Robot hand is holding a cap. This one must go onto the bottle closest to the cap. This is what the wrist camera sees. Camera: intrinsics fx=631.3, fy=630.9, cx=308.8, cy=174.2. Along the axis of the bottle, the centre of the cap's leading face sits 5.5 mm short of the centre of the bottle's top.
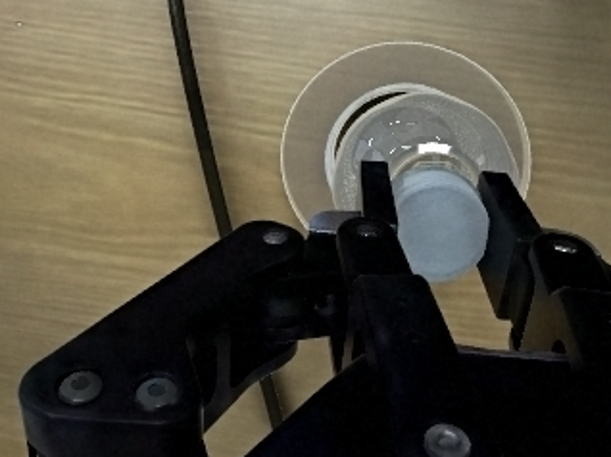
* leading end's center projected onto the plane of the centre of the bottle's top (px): (427, 215)
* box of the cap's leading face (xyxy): [373, 165, 484, 269]
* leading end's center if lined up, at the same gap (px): (437, 203)
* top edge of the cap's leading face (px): (431, 164)
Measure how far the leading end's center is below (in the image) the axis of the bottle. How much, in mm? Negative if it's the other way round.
+4.0
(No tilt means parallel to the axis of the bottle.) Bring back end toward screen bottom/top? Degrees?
Toward screen top, 10.1°
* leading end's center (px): (428, 218)
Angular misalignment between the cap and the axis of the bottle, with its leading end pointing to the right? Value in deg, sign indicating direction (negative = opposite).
-4.5
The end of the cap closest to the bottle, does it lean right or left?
It leans left.
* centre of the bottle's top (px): (435, 200)
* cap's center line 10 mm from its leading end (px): (435, 231)
